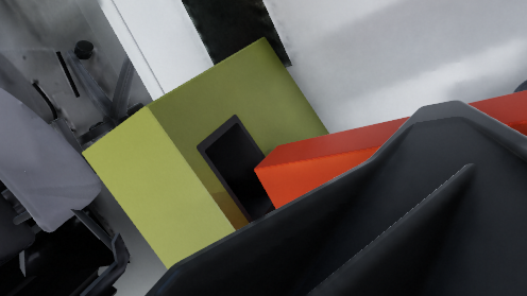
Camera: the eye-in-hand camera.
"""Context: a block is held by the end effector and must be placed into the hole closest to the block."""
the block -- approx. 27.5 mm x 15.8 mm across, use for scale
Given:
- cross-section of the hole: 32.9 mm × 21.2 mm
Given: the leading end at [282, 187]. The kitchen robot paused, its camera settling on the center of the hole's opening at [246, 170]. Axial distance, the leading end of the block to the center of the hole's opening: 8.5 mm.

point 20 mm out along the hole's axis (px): [283, 154]
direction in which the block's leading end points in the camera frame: [-0.73, 0.29, 0.62]
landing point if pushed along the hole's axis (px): [267, 193]

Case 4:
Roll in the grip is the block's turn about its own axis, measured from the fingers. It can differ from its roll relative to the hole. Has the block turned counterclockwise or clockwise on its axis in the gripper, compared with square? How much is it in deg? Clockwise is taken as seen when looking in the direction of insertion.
clockwise, 6°

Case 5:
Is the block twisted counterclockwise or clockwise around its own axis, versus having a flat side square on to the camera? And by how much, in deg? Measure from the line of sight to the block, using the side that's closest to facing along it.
counterclockwise, 33°

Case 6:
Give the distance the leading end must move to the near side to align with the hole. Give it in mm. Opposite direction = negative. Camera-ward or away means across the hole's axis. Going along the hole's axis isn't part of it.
6.6

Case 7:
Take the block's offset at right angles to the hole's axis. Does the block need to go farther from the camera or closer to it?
Closer to the camera, by 6.6 mm.

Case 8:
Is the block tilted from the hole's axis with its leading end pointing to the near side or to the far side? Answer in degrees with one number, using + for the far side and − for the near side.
4

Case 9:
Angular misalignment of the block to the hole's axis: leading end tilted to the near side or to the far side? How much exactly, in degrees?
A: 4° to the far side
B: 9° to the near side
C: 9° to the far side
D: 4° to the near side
A

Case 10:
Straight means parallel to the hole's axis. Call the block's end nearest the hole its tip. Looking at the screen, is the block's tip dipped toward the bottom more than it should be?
No

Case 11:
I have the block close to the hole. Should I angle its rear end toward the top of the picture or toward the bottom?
Top

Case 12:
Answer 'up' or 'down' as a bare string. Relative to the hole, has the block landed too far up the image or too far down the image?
down
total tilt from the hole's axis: 10°
